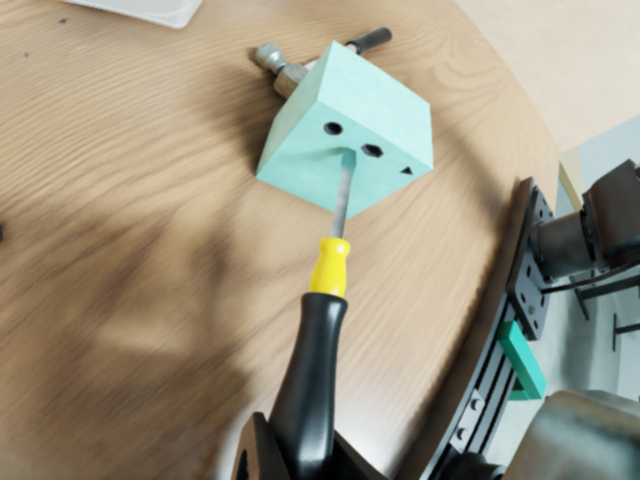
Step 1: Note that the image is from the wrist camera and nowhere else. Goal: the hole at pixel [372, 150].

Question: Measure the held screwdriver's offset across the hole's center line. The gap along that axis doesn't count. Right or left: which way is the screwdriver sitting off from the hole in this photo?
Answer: left

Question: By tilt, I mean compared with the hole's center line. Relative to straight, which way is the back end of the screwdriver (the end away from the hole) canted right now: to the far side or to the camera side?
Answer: Far side

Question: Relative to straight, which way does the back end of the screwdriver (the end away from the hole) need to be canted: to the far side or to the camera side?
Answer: Camera side
